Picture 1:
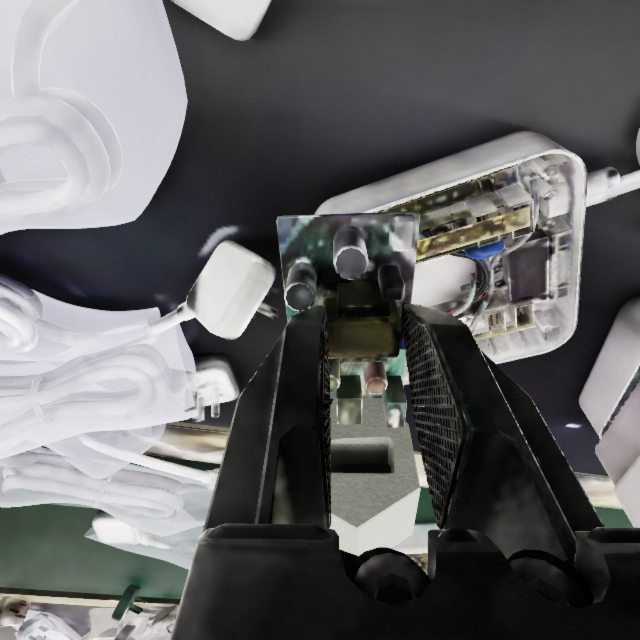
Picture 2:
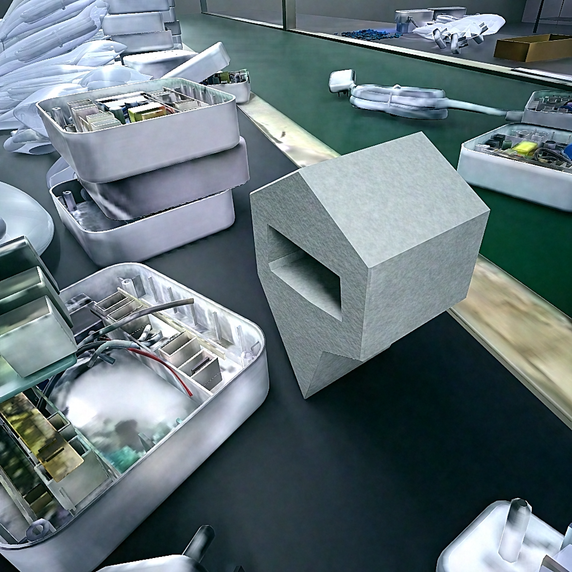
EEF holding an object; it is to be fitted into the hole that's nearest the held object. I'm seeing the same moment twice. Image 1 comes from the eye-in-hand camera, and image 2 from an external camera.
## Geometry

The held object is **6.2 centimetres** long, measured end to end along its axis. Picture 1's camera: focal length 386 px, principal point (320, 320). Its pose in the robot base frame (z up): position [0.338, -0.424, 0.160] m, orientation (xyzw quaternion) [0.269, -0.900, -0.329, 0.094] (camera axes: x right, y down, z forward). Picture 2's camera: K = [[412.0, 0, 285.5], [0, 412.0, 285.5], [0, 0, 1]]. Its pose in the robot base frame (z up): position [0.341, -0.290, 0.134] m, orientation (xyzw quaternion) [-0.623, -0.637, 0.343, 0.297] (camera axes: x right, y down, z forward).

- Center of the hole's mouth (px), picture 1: (352, 455)
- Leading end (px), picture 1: (349, 411)
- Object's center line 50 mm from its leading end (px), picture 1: (349, 269)
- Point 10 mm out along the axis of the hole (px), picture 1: (352, 443)
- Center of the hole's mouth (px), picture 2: (300, 271)
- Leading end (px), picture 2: (55, 293)
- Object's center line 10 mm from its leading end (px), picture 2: (4, 315)
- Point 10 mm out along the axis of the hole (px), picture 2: (274, 283)
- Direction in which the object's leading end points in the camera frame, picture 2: [0.83, -0.45, 0.34]
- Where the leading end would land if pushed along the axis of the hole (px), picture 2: (300, 206)
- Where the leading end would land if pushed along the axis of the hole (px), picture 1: (354, 503)

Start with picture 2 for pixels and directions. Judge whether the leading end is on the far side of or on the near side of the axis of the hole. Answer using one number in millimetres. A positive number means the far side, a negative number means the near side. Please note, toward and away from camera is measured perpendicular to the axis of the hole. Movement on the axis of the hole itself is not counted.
-13.6

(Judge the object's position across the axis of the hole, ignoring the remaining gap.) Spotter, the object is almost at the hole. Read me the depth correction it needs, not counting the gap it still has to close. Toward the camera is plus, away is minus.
-13.6 mm

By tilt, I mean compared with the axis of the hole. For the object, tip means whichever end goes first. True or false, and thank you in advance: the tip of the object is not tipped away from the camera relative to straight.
True

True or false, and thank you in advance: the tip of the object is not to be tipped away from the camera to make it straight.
False

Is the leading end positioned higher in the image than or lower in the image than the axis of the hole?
Higher

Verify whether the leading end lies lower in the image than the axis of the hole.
No

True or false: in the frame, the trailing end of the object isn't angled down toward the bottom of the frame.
False

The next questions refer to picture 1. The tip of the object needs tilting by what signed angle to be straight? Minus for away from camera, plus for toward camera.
-7°

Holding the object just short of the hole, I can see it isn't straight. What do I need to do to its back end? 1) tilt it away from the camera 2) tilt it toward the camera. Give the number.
2
